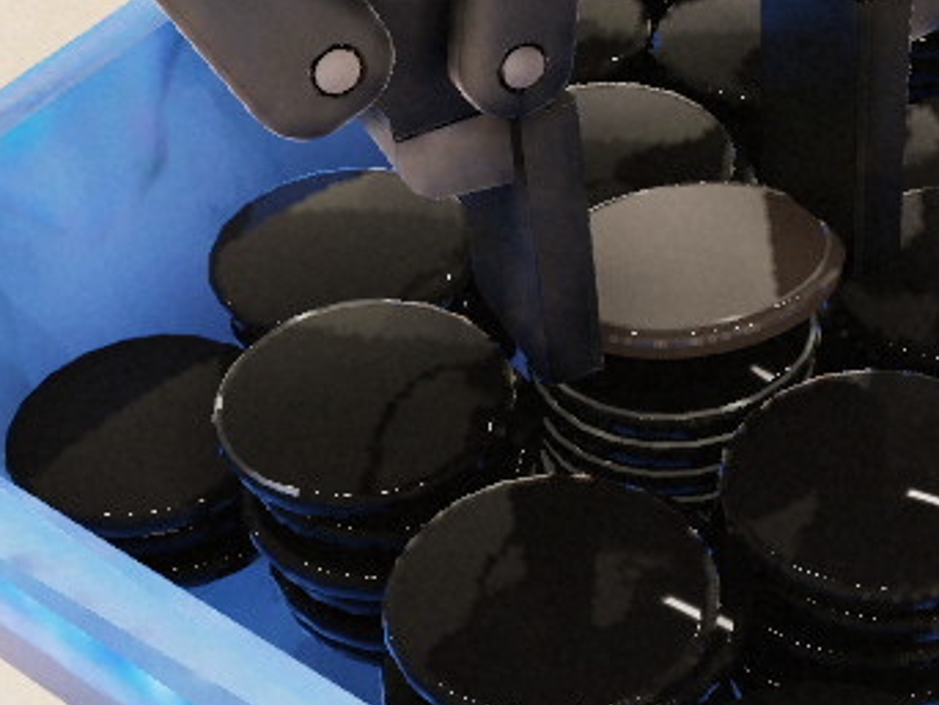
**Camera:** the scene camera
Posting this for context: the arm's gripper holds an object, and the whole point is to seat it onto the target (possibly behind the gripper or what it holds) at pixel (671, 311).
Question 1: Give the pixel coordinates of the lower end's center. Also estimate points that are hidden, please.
(687, 275)
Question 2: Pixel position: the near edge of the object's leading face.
(689, 359)
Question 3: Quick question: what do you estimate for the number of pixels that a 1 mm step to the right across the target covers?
8.1
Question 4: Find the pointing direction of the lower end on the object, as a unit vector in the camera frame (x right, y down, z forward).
[0.14, 0.82, 0.56]
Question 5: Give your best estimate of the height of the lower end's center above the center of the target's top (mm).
10 mm
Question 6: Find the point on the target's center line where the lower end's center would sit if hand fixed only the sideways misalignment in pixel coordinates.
(668, 249)
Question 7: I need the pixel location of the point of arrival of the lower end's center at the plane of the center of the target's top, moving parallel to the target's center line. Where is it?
(690, 338)
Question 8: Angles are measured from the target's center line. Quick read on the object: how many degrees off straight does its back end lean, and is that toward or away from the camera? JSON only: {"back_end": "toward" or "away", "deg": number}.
{"back_end": "away", "deg": 9}
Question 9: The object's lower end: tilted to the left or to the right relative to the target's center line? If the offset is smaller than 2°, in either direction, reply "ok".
right
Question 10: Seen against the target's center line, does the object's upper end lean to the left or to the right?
left
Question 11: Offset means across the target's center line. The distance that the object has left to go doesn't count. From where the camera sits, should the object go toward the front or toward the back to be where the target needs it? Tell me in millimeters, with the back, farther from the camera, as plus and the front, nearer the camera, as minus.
+5 mm
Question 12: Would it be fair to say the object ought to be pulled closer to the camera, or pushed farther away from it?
pushed
